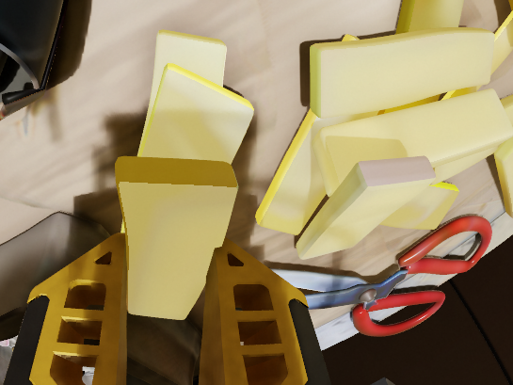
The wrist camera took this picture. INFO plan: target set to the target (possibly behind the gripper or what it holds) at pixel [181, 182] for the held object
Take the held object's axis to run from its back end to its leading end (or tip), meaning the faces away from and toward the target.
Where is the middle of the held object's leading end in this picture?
[166, 250]

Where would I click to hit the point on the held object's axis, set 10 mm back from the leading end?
[166, 274]

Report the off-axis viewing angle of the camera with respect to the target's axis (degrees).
37.4°

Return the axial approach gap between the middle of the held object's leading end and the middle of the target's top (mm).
12 mm

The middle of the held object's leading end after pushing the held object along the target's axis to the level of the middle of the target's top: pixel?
[163, 227]

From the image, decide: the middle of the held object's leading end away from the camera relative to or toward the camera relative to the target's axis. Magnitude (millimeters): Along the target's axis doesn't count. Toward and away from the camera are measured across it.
Away, 20 mm

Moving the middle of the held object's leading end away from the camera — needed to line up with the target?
No

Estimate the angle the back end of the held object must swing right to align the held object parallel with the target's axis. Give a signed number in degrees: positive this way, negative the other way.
5.5

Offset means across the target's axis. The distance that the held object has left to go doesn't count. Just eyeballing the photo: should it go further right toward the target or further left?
It should go further right.

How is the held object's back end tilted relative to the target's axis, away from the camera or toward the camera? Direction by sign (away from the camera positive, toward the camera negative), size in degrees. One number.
12.7

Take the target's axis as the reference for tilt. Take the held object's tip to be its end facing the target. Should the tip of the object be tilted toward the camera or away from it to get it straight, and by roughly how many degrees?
Away from the camera, 12.7°

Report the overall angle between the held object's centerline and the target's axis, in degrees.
13.8°
